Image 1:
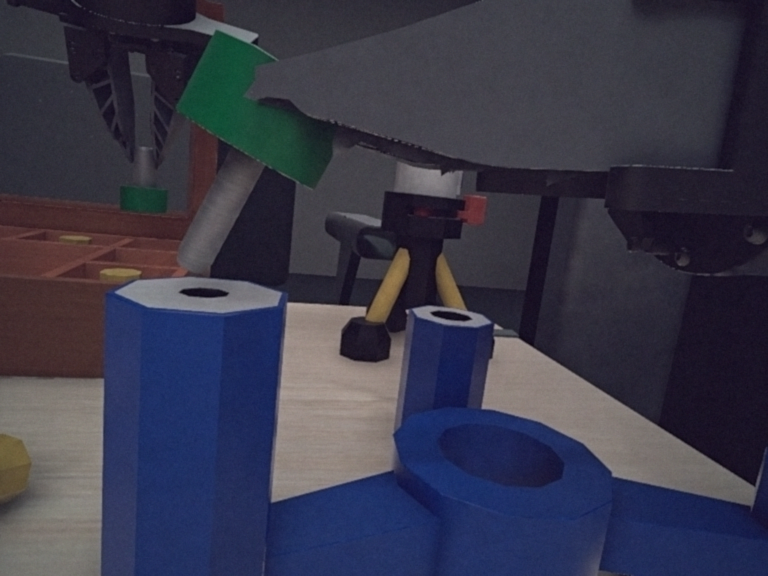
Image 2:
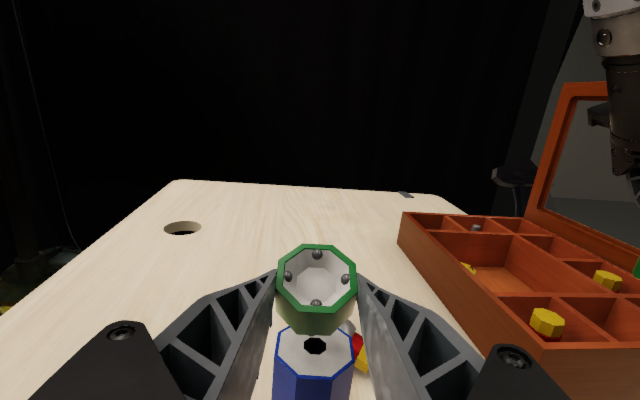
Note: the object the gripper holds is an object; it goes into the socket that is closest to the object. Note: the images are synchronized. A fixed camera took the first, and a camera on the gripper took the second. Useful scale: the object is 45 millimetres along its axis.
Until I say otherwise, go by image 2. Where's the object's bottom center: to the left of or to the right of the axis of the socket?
left
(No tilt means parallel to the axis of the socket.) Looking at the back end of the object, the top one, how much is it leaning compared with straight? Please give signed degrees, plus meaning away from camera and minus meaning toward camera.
-24°
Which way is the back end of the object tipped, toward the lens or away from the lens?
Toward the lens
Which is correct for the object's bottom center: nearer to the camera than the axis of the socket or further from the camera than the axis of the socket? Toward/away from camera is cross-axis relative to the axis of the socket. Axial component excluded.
further
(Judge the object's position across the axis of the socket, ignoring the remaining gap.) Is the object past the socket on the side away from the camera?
Yes
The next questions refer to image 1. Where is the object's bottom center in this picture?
[189, 267]
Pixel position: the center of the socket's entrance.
[204, 292]
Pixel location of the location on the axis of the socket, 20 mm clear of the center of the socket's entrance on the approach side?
[209, 202]
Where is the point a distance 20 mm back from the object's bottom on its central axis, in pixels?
[232, 186]
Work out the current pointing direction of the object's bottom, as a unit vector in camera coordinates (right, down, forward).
[-0.51, 0.85, 0.13]
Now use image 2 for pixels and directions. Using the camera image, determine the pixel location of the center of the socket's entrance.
[315, 345]
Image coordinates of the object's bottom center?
[311, 330]
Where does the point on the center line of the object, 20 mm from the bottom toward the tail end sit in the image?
[313, 309]
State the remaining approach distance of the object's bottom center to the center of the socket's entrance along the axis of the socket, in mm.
5.8 mm
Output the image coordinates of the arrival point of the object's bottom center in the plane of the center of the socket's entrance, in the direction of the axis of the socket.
[310, 340]
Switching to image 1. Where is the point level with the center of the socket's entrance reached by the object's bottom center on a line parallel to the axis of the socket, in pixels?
[187, 293]
